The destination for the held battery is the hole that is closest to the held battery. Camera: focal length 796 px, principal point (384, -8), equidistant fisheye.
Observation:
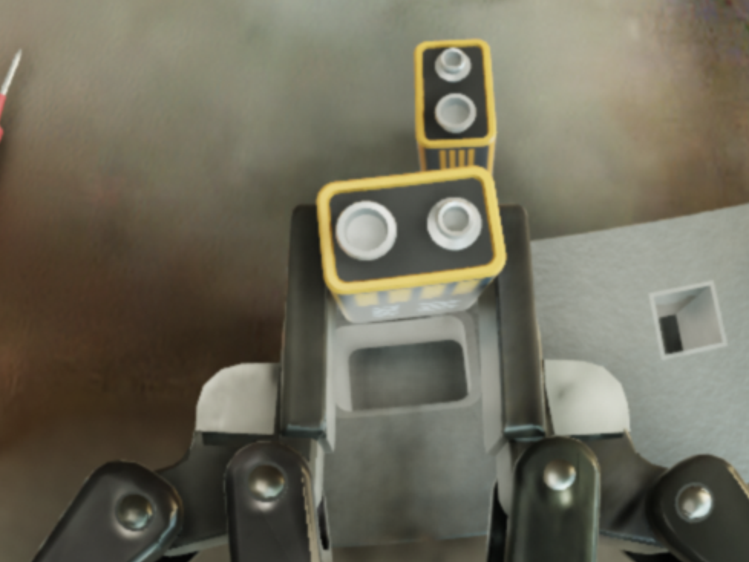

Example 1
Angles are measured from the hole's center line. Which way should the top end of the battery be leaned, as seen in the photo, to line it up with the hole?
Left
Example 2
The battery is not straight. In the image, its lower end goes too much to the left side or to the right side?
left
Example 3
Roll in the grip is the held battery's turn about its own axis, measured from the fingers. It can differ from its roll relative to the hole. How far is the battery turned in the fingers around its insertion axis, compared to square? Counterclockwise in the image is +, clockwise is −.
7°
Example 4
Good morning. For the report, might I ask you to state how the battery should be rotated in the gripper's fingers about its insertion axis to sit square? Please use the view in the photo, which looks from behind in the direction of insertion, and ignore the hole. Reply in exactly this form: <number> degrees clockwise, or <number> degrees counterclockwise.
7 degrees clockwise
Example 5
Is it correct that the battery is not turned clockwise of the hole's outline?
Yes
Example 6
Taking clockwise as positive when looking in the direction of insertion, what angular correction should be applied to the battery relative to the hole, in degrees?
2°
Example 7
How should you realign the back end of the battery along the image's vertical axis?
Tilt it up
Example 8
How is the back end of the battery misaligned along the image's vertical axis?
Tilted down
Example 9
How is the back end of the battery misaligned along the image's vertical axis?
Tilted down
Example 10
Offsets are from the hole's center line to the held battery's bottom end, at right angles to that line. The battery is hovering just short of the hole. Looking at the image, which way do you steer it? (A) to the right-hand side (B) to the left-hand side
B
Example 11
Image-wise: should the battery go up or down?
Down
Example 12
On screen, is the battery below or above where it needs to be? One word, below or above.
above
